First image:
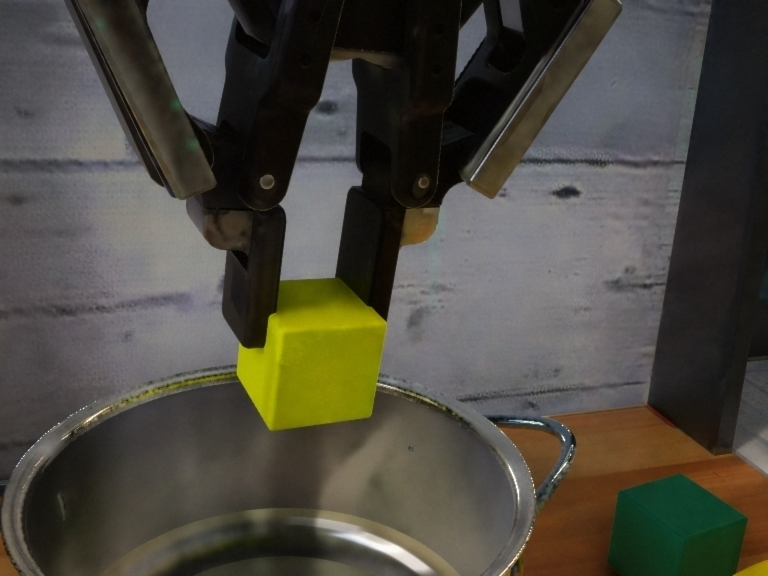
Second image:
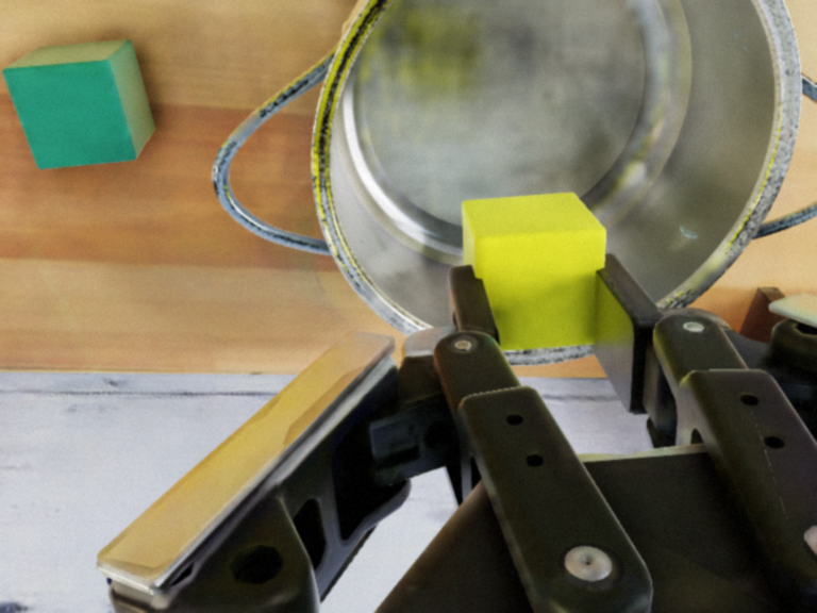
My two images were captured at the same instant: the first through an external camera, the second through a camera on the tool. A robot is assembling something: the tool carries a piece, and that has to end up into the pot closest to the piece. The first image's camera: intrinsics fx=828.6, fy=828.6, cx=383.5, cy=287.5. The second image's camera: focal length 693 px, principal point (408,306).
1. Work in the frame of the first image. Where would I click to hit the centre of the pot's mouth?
(278,473)
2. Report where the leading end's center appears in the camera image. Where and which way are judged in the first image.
(302,396)
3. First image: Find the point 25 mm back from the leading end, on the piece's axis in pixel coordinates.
(313,315)
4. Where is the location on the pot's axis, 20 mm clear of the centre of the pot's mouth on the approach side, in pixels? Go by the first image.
(279,403)
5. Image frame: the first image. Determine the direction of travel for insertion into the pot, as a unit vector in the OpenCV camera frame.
[-0.05, 0.94, 0.33]
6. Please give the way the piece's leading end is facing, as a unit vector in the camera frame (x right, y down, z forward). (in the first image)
[-0.16, 0.91, 0.39]
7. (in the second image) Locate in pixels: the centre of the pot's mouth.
(556,167)
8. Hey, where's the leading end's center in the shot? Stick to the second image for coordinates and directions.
(517,248)
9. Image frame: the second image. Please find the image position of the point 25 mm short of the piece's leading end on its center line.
(536,286)
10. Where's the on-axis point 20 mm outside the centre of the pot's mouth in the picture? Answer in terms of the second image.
(579,197)
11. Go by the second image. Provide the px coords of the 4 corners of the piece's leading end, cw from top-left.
(461,199), (574,190), (570,293), (465,302)
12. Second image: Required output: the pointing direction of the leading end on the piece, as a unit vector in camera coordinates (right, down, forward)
[-0.03, -0.44, 0.90]
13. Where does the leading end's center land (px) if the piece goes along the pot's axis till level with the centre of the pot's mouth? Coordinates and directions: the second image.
(508,228)
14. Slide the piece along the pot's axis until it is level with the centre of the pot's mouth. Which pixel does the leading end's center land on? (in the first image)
(301,434)
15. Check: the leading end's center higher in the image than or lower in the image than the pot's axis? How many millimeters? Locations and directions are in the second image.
Lower, 17.7 mm
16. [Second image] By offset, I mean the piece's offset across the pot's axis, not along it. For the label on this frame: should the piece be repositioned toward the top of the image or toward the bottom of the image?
Top
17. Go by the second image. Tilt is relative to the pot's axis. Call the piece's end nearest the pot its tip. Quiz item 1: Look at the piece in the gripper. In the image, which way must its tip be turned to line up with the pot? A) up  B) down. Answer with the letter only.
A
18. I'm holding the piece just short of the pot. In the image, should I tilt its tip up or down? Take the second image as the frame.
Up
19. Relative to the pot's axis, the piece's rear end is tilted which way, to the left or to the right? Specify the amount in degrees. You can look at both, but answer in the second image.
Left, 4 deg
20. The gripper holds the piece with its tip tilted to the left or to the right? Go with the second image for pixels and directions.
The tip is tilted to the right.
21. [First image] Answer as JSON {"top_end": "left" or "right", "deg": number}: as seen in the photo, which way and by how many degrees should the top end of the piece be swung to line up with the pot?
{"top_end": "left", "deg": 6}
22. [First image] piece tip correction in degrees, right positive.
6
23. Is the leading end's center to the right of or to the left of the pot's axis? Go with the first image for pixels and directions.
Right
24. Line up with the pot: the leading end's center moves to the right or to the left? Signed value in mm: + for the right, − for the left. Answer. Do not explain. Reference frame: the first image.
-5.9
